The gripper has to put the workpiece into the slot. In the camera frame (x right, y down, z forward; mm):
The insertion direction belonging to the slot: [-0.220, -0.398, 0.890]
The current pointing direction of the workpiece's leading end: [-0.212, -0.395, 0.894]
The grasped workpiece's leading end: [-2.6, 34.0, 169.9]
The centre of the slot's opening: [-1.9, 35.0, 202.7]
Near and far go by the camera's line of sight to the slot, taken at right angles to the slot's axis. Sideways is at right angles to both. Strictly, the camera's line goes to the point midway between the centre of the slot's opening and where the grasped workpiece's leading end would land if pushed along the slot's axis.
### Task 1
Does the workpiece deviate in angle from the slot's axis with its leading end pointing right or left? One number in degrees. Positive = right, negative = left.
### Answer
0
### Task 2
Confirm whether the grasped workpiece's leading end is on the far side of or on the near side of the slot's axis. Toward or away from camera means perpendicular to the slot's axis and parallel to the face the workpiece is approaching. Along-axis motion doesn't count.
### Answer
near side
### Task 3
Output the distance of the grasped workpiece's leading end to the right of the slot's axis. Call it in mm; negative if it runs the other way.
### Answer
-3
